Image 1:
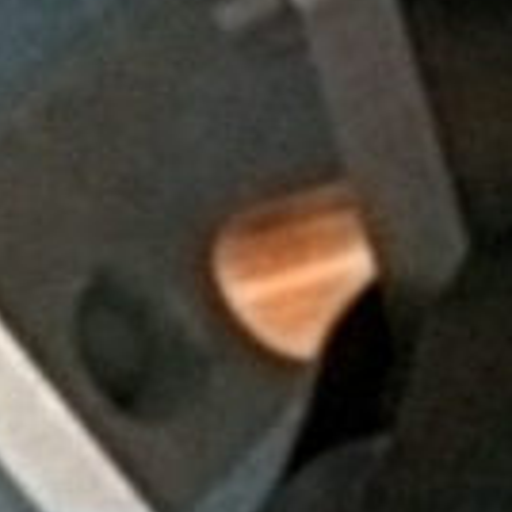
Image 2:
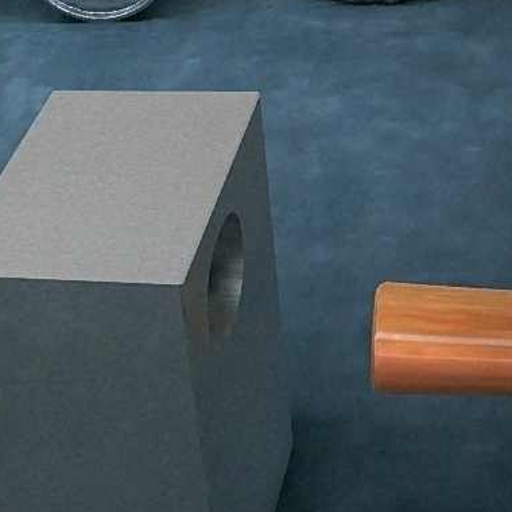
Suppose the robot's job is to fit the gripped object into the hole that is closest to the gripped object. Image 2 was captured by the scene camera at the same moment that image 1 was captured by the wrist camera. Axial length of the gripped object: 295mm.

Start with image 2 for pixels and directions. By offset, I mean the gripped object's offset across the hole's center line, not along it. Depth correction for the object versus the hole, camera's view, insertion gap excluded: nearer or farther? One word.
nearer

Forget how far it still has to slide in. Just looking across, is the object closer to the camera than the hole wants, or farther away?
farther away

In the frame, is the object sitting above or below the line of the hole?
Below

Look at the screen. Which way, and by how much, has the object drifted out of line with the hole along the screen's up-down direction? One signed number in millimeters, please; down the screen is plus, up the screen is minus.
+11 mm

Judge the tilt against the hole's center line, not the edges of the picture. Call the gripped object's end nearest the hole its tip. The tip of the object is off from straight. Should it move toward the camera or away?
away

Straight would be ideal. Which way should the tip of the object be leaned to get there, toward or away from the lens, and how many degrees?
Away from the lens, 5°

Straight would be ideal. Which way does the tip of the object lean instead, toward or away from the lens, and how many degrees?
Toward the lens, 5°
